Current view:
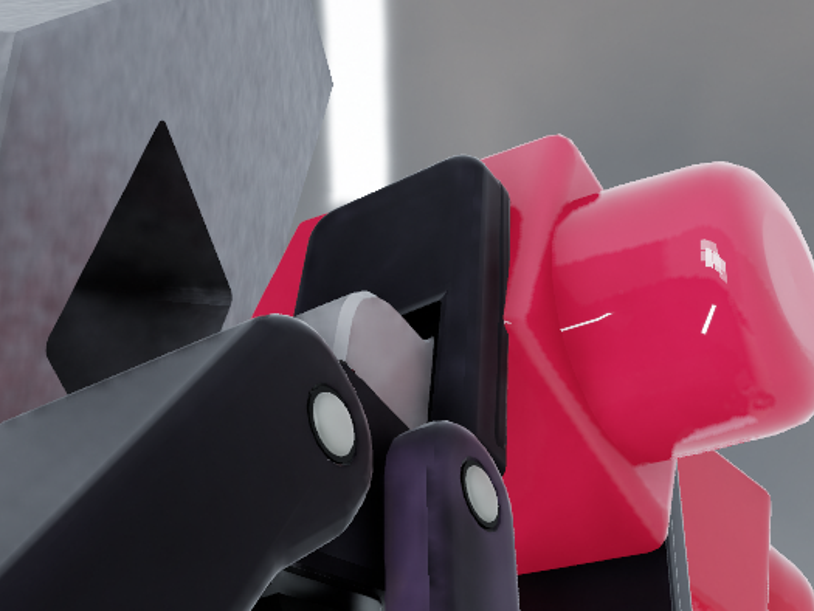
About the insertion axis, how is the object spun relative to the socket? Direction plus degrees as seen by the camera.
CW 10°

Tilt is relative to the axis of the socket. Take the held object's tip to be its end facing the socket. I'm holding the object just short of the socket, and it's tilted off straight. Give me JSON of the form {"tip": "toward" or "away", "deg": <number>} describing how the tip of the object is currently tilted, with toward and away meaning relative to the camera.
{"tip": "away", "deg": 19}

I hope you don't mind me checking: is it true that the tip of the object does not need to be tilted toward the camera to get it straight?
No

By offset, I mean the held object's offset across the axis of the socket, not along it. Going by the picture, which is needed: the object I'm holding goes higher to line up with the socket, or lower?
higher

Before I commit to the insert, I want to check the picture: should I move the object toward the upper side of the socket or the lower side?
Move it toward the upper side in the picture.

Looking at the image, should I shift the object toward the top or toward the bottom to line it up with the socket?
Shift it toward the top of the image.

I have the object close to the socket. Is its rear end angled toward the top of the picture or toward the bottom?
Top

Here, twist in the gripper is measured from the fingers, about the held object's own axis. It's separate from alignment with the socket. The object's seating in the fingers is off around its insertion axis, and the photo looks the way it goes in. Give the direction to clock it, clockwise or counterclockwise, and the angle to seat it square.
counterclockwise, 8°

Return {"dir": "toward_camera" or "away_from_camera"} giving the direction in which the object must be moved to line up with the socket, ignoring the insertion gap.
{"dir": "toward_camera"}
